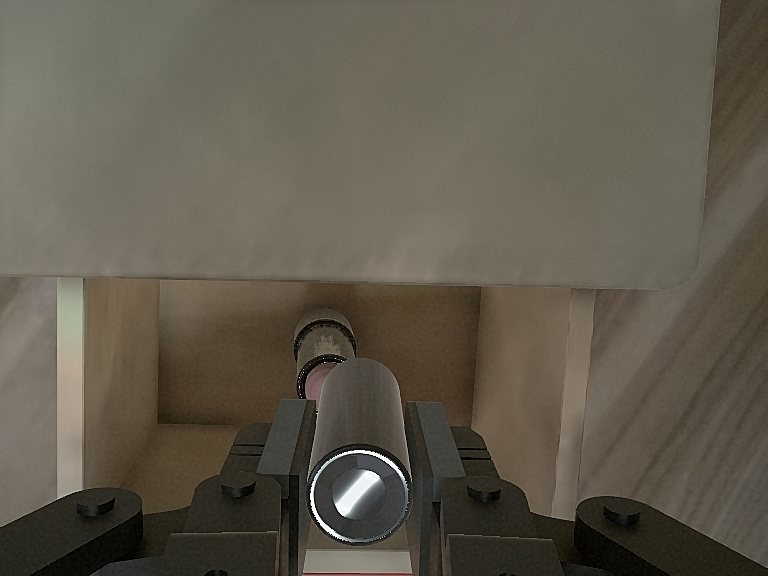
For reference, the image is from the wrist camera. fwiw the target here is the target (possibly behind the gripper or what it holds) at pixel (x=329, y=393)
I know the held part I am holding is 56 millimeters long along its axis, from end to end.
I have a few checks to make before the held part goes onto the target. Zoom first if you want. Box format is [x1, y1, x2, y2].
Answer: [280, 340, 440, 500]
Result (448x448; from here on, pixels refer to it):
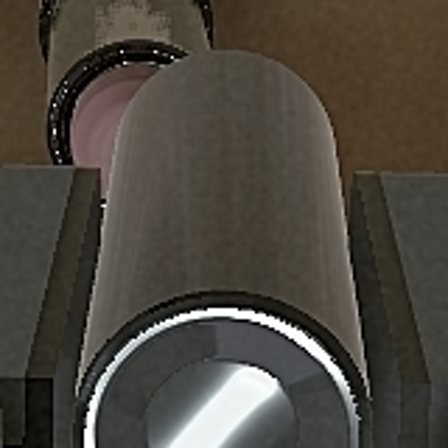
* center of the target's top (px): [139, 151]
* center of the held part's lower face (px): [225, 156]
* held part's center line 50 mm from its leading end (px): [223, 397]
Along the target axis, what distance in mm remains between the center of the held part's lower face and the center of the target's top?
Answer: Unclear when looking along the axis: about 0 to 14 mm. A side view would settle it.
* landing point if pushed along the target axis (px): [224, 153]
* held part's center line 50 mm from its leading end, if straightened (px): [274, 367]
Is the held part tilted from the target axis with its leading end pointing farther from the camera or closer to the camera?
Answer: closer
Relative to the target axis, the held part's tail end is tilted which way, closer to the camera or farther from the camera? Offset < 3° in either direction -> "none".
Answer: none
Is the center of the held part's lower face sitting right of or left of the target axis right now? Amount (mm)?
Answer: right, 7 mm
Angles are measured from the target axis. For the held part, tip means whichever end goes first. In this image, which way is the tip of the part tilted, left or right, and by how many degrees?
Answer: Right, 4 degrees
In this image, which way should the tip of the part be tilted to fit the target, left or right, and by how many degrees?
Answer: Left, 4 degrees
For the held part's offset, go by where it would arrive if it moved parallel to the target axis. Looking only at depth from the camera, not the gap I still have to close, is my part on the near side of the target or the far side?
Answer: It's on the far side.
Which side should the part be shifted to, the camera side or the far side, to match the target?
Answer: The camera side, 1 mm.
